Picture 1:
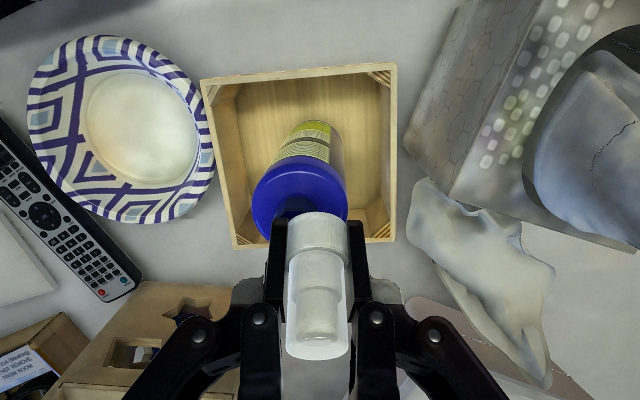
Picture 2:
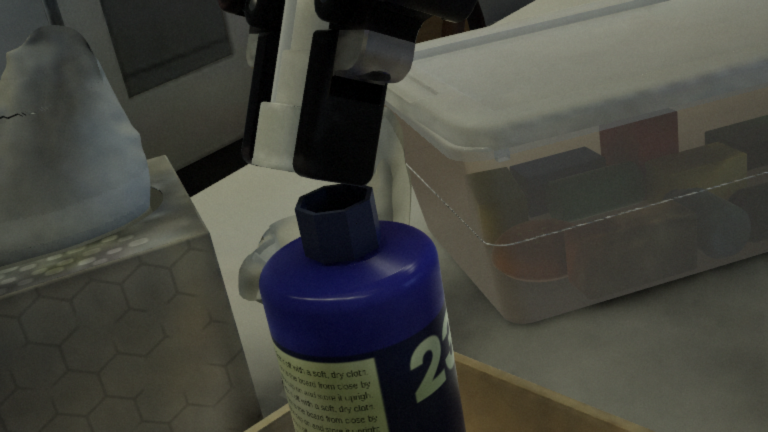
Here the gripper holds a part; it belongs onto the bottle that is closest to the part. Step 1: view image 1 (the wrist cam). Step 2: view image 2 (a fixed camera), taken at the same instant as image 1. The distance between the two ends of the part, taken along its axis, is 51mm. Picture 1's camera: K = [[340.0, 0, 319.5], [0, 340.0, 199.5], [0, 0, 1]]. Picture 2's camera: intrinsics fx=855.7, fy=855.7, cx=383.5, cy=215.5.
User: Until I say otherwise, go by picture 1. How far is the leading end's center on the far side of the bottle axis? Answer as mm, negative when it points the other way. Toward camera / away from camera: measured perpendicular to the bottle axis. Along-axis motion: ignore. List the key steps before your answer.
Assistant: Picture 1: leading end at (316, 231), bottle at (295, 228)
Picture 2: leading end at (301, 171), bottle at (333, 197)
Let g be the gap along the axis, d the offset away from picture 1's camera, and s the offset to the right in picture 1
s ≈ 9.7 mm
In picture 1 it looks -0.7 mm out along the axis: 0.47 g + 0.88 d - 0.06 s = -0.7
In picture 2 it looks 9.0 mm out along the axis: 0.93 g + 0.13 d + 0.33 s = 9.0
Solving: g = 6.8 mm, d = -3.7 mm
Answer: -3.7

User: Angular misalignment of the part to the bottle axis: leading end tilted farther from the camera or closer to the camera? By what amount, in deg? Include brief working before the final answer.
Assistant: If it were straight, the part would be seen about 28° from end-on
It's seen about 53° from end-on
Its back end leans 53 - 28 = 25° farther from the camera, so its leading end points closer to the camera
Answer: 25° closer

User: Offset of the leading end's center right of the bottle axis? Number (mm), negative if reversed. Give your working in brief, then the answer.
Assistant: Leading end at (316, 231), bottle at (295, 228)
Gap along the axis ≈ 6.8 mm
Pushed straight on, it lands at (317, 224)
Its miss has a component of 20.8 px right
Scale that way ≈ 2.16 px/mm
Offset = 20.8 / 2.16 = 9.6 mm
Answer: 9.6

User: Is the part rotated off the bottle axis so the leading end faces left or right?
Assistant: left
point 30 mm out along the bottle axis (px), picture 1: (286, 263)
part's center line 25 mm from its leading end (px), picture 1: (316, 282)
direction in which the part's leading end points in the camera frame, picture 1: [-0.01, -0.74, 0.67]
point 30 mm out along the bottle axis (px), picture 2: (311, 91)
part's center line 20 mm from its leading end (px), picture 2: (312, 99)
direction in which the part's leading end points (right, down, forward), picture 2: [-0.15, 0.98, 0.09]
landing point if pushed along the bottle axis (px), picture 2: (306, 193)
